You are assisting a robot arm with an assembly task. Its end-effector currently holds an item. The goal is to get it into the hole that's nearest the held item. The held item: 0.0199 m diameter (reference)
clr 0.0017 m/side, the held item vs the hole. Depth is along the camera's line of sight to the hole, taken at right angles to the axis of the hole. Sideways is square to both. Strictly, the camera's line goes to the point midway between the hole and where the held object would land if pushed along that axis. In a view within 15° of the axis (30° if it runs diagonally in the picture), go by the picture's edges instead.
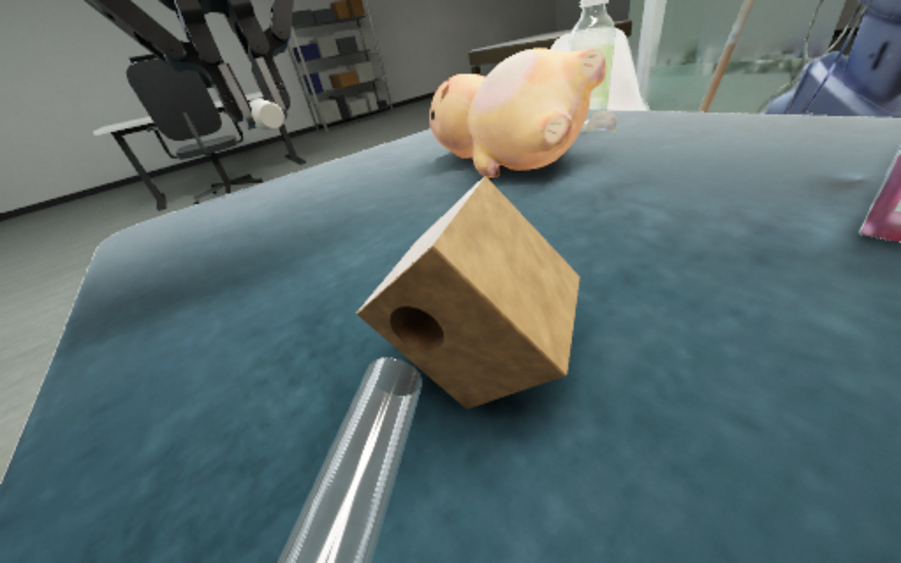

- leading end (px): [394, 377]
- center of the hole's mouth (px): [416, 329]
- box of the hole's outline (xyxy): [389, 306, 444, 350]
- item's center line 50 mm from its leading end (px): [333, 542]
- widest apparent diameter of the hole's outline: 59 px
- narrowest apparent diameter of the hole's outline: 37 px
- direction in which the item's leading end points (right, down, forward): [0.16, -0.55, 0.82]
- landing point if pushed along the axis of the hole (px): [420, 334]
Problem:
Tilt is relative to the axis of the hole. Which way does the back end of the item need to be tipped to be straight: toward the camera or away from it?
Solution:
The back end needs to be tipped away from the camera.
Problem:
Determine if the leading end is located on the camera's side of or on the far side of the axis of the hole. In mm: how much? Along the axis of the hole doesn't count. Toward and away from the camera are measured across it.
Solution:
far side, 1.3 mm
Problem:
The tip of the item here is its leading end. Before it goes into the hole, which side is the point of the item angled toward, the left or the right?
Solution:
It's angled toward the left.
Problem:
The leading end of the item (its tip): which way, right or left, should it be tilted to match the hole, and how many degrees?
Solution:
Right, 8°
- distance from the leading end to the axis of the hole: 2.6 mm
